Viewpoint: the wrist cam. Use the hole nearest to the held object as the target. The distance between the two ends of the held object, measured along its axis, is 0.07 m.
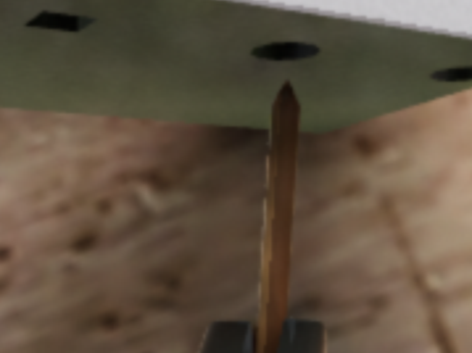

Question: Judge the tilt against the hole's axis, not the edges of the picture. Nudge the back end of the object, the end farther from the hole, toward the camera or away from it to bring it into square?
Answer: Toward the camera

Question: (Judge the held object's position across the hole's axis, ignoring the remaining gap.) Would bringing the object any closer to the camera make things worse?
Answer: No

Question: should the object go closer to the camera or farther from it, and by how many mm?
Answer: closer to the camera, 5.8 mm

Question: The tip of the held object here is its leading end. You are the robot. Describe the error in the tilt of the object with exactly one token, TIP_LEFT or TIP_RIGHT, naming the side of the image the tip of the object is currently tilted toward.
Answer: TIP_RIGHT

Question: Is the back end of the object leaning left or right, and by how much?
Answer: Left, 5.3°

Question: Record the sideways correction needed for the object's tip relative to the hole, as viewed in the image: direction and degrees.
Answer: Left, 5.3°
